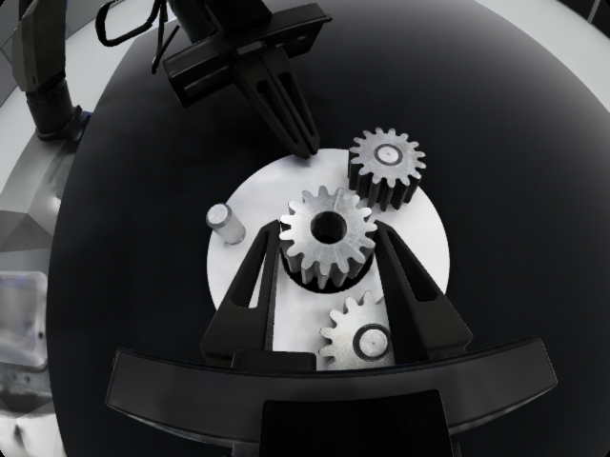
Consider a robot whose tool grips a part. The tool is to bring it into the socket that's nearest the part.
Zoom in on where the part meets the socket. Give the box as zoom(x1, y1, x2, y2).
zoom(220, 160, 390, 330)
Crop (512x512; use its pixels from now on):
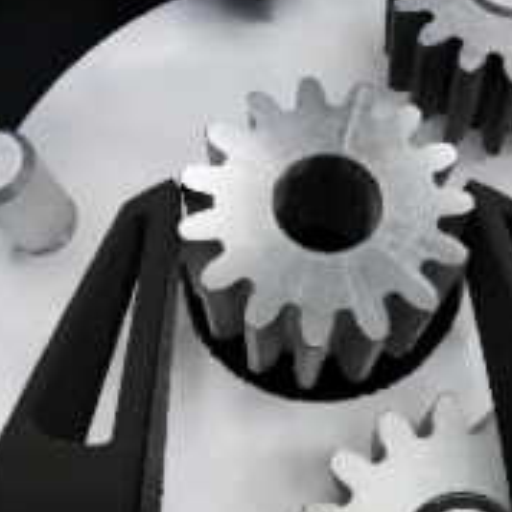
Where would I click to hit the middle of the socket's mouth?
(322, 260)
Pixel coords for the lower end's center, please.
(317, 266)
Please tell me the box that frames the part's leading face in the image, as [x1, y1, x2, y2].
[194, 157, 439, 386]
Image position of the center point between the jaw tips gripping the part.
(322, 196)
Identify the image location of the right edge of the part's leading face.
(438, 259)
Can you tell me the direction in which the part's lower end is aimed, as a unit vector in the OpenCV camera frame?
[0.02, 0.42, 0.91]
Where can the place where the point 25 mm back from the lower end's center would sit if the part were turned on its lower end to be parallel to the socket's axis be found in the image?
(311, 205)
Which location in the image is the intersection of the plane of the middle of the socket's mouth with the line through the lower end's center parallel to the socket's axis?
(317, 273)
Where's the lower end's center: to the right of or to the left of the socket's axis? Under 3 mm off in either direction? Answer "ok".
ok
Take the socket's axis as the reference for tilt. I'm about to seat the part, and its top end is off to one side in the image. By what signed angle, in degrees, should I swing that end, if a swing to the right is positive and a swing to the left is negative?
-5°
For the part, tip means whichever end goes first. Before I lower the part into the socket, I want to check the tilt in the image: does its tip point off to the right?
No
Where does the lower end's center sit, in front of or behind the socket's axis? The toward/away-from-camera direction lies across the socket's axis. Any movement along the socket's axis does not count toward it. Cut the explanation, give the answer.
In front
